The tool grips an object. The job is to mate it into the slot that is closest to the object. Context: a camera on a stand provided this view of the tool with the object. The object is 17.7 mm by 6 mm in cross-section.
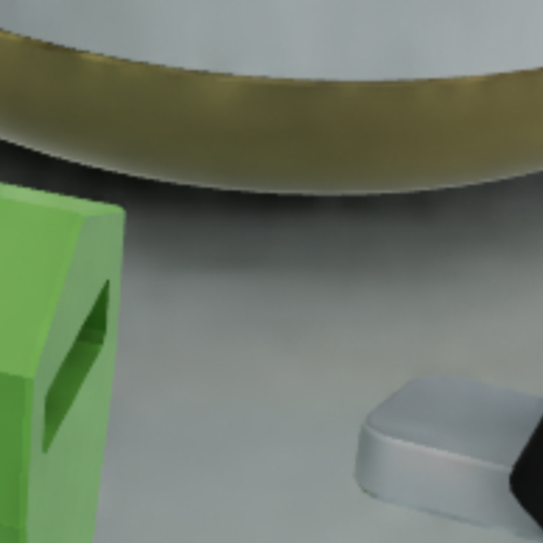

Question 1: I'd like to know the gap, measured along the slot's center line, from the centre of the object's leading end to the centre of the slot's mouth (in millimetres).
25.9 mm

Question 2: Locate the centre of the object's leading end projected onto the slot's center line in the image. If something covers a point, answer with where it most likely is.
(381, 429)

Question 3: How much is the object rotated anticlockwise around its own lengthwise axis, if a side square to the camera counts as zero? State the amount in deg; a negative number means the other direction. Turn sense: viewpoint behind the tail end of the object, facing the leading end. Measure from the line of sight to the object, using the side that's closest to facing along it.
21

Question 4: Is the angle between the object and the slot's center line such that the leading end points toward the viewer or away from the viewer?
away

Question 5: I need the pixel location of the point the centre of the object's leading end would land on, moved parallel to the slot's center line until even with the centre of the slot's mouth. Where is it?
(76, 365)

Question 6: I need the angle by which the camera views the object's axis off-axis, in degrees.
74°

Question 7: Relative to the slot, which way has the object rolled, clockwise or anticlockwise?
clockwise

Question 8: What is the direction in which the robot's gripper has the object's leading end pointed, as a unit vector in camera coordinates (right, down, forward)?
[-0.87, -0.25, 0.42]

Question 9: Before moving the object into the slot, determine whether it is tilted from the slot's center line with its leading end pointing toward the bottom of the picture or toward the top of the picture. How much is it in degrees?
up, 2°

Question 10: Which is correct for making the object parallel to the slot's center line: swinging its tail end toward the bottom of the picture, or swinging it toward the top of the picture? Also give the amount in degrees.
up, 2°

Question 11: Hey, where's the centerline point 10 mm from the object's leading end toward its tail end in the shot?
(497, 457)

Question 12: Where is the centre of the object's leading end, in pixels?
(381, 428)

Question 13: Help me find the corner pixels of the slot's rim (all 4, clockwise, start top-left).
(109, 275), (105, 340), (42, 460), (45, 394)

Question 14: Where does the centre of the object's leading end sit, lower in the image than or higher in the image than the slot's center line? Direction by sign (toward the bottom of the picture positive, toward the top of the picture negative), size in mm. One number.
-0.1

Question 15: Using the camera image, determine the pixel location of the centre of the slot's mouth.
(76, 366)

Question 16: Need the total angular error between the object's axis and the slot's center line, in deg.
8°
